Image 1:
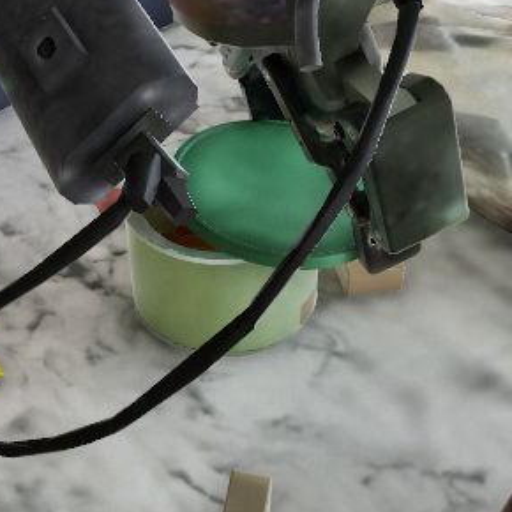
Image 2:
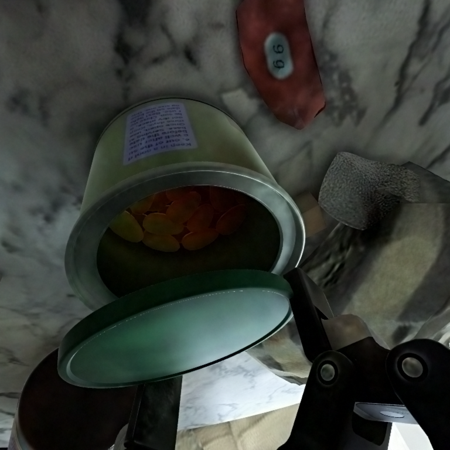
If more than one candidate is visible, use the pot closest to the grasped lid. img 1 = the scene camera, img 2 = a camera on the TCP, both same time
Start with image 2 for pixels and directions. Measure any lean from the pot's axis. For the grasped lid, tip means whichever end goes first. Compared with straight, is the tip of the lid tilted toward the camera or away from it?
The tip is tilted 10° toward the camera.
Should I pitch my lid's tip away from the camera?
Yes.
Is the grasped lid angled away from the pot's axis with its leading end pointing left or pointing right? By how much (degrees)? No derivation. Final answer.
4 degrees left
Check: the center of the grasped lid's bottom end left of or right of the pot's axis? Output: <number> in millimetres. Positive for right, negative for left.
-7.2
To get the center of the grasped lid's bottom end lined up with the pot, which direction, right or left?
Right
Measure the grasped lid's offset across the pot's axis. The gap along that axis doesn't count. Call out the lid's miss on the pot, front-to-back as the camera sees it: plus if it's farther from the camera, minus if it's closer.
+24.6 mm
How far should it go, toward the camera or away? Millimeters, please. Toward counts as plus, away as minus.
+24.6 mm
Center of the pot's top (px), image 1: (221, 191)
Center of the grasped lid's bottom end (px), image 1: (275, 194)
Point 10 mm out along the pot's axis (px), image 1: (221, 174)
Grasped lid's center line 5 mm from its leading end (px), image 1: (278, 185)
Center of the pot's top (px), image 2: (196, 270)
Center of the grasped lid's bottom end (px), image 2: (187, 330)
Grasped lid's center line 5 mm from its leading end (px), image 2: (190, 343)
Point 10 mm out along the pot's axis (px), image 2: (201, 292)
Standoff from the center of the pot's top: 9.5 mm
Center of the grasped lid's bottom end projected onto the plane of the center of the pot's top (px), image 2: (184, 309)
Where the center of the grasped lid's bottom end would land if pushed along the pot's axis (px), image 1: (275, 211)
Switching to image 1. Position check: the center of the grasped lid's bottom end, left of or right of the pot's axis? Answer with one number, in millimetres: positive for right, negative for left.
22.2
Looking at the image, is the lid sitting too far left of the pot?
No
